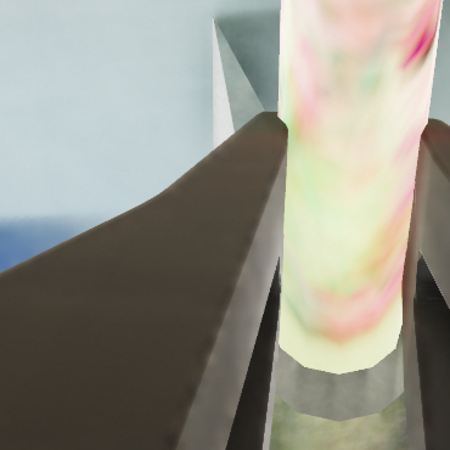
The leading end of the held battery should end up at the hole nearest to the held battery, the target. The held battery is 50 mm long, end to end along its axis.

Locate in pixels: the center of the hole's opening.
(337, 357)
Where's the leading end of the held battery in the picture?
(337, 329)
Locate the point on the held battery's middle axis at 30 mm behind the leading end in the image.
(354, 104)
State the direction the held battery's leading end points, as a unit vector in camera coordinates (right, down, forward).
[-0.10, 0.82, 0.57]
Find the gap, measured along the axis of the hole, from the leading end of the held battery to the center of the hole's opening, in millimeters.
1 mm
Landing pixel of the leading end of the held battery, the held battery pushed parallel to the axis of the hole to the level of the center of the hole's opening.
(336, 336)
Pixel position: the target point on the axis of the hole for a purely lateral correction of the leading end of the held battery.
(338, 350)
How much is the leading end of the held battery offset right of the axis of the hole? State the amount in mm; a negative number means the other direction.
0
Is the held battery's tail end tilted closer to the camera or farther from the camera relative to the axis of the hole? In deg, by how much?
Closer, 0.1°
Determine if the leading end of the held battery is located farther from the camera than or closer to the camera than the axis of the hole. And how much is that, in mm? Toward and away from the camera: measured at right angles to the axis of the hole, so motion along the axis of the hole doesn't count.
Farther, 3 mm
